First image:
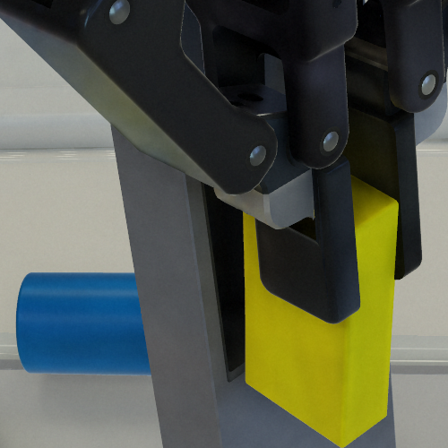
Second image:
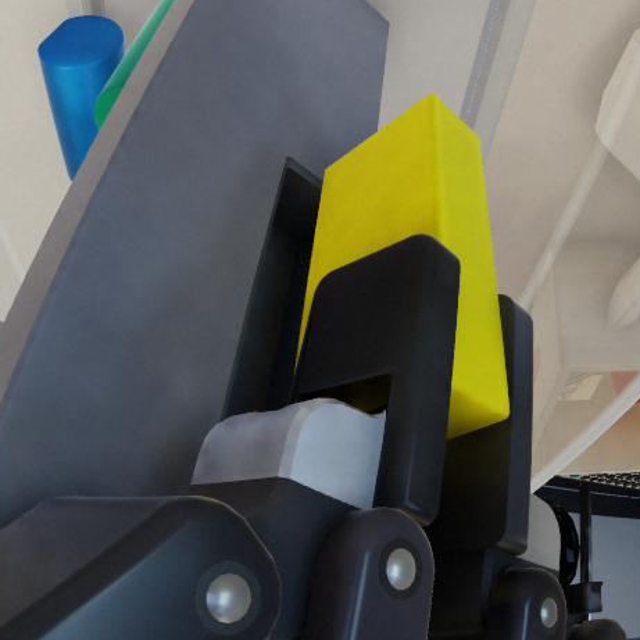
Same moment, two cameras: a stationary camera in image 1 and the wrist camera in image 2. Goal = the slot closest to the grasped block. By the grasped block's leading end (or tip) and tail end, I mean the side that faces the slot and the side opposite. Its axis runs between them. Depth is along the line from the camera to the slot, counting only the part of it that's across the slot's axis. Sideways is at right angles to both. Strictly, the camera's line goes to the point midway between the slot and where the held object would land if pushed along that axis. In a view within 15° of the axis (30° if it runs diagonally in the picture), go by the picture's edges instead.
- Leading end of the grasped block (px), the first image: (266, 265)
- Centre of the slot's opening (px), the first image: (245, 240)
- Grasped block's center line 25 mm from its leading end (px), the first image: (355, 322)
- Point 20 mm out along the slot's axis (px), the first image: (314, 277)
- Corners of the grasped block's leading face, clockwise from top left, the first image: (240, 170), (290, 139), (290, 351), (243, 383)
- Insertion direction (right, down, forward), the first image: [-0.63, -0.34, 0.70]
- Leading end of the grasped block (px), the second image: (335, 303)
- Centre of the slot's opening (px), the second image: (294, 319)
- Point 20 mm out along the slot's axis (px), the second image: (376, 283)
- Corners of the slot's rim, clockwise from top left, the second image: (285, 164), (351, 213), (308, 504), (213, 468)
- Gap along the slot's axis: 8.1 mm
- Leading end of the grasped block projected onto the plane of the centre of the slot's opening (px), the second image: (305, 316)
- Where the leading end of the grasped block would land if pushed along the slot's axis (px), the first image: (239, 251)
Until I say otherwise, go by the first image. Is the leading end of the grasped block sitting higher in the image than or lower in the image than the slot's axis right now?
Lower
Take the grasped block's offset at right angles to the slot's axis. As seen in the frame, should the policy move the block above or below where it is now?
Above
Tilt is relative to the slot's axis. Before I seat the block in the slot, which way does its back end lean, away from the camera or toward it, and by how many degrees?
Away from the camera, by 4 degrees.
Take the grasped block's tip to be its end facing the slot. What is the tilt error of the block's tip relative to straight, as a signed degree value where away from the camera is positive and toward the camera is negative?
-4°
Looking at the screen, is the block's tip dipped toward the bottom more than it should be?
No
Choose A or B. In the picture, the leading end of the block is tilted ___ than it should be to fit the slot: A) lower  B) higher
B
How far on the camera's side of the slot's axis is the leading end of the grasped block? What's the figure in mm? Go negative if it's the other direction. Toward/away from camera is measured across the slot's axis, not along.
0.1
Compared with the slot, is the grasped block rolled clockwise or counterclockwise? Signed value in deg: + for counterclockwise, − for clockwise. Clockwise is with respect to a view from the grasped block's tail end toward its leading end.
-2
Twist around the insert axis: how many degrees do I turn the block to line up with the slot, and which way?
2°, counterclockwise
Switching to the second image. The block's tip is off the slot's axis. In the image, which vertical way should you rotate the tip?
Up
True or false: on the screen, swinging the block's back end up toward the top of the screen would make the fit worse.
True
